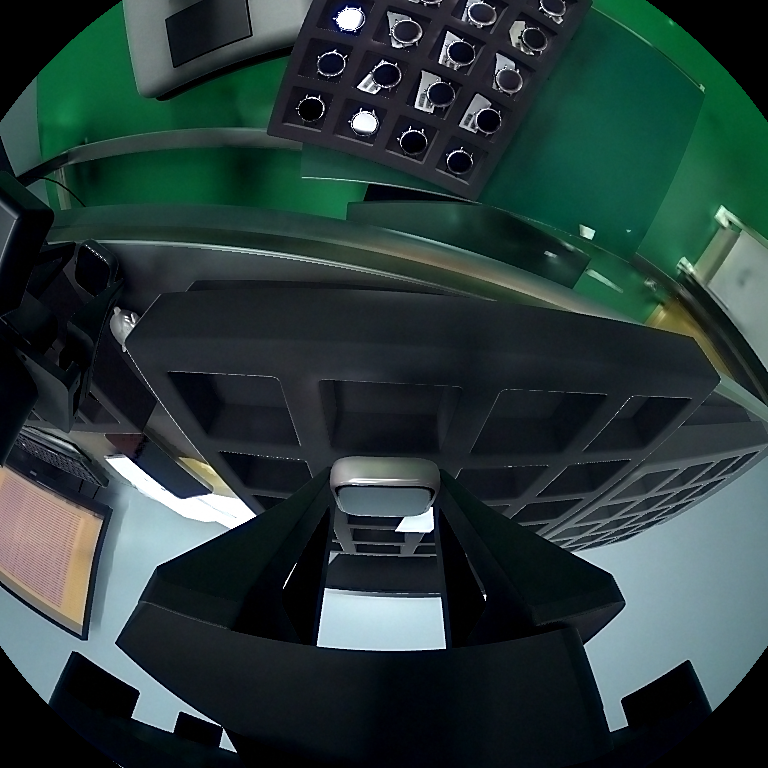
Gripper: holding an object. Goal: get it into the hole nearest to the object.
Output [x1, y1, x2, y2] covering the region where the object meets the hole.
[210, 250, 560, 600]
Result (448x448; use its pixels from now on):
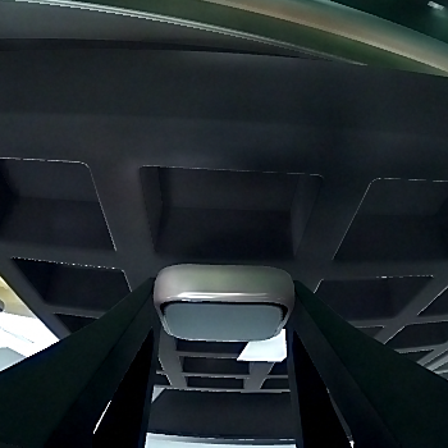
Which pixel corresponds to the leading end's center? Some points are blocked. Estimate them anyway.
(223, 288)
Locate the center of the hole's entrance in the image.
(227, 222)
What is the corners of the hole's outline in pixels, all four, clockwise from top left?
(136, 166), (326, 175), (294, 262), (153, 256)
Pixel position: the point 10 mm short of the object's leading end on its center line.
(223, 320)
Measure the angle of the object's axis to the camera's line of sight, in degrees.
69
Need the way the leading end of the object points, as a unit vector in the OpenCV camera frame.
[0.02, -0.79, 0.61]
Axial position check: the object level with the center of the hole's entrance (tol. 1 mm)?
no
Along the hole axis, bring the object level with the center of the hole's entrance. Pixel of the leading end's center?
(226, 198)
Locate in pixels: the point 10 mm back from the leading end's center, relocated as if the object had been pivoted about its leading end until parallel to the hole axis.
(222, 320)
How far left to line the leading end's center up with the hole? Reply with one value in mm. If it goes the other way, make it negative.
-1
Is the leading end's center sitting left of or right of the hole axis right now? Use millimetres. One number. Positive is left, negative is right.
1
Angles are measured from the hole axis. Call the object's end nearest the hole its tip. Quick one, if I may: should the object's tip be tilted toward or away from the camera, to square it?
Away
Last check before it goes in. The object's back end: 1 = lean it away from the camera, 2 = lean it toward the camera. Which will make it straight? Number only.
2
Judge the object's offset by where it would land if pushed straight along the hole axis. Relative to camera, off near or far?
Near
